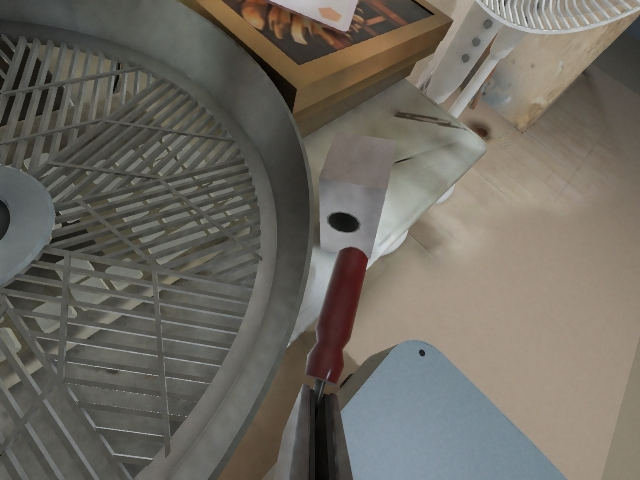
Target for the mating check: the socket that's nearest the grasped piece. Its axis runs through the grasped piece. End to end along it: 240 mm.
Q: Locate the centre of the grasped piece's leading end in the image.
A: [353, 252]
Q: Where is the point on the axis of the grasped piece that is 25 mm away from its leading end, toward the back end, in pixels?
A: [345, 286]
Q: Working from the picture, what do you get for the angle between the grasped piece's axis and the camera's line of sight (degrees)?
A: 61
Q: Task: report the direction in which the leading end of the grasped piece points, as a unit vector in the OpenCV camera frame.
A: [0.27, -0.82, 0.50]
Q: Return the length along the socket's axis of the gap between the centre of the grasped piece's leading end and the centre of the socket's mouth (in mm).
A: 19.1
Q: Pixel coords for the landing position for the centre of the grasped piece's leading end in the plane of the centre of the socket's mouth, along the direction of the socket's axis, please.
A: [359, 229]
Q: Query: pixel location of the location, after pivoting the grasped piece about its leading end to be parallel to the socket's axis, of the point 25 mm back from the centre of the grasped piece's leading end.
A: [345, 286]
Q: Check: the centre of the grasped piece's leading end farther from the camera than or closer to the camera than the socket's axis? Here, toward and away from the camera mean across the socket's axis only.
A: farther
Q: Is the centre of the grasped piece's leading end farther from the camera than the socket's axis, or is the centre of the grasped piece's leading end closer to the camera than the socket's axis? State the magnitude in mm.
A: 2.6 mm farther
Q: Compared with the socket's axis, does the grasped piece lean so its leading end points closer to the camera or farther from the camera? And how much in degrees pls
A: 2° closer
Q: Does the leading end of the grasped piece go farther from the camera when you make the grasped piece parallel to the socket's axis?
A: yes
